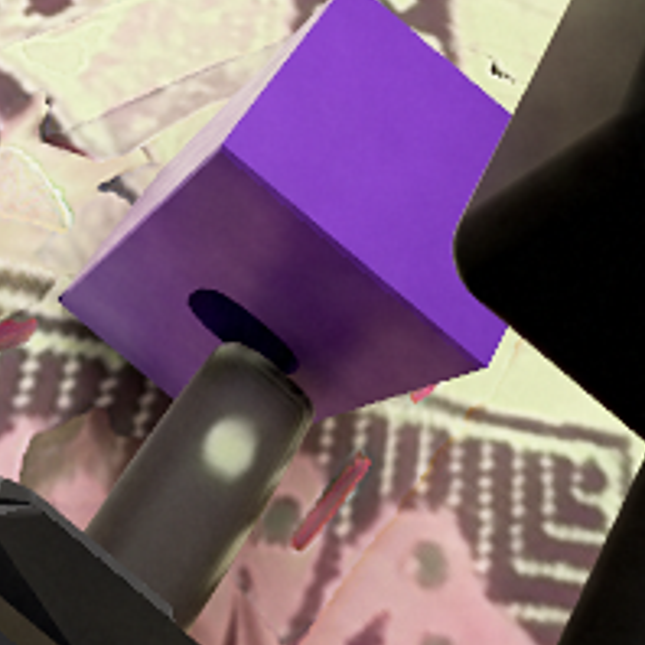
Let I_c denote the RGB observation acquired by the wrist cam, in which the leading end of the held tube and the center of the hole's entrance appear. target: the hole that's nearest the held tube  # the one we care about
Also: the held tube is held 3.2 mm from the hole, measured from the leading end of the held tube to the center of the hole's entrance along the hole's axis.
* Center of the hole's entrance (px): (242, 333)
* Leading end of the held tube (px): (267, 376)
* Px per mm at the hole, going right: 6.4
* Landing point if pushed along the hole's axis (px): (278, 359)

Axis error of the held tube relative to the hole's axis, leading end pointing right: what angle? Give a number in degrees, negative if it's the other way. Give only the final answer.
0

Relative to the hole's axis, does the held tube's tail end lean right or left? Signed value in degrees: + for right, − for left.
0
